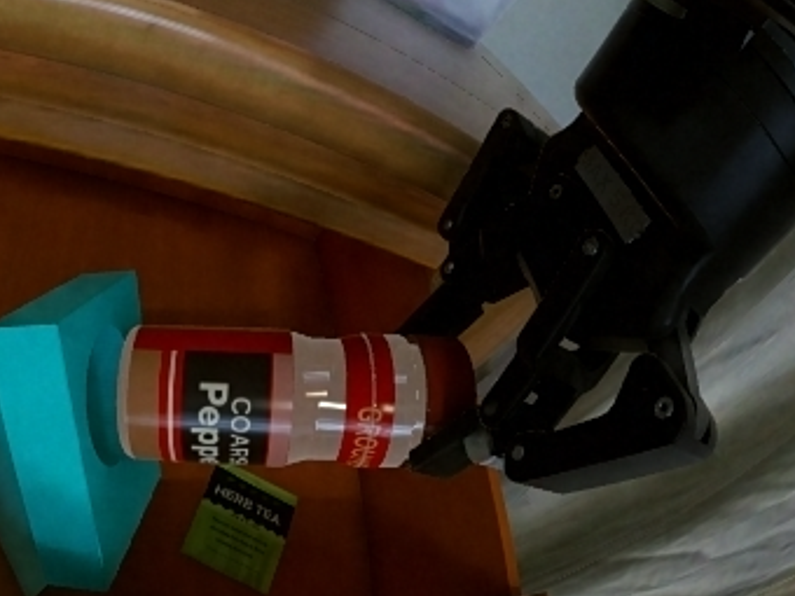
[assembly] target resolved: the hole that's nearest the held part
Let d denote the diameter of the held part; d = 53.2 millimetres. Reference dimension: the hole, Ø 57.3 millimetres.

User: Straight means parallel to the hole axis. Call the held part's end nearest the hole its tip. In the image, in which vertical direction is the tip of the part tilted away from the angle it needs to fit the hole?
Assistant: Up
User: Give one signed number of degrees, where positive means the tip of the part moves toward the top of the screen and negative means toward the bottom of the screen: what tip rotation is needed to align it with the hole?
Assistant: -3
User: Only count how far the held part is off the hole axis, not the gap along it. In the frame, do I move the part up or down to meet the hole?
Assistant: down
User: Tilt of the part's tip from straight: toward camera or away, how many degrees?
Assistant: Toward, 6°
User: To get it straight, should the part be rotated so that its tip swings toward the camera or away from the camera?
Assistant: Away from the camera
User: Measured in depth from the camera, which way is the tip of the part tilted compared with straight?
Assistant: Toward the camera
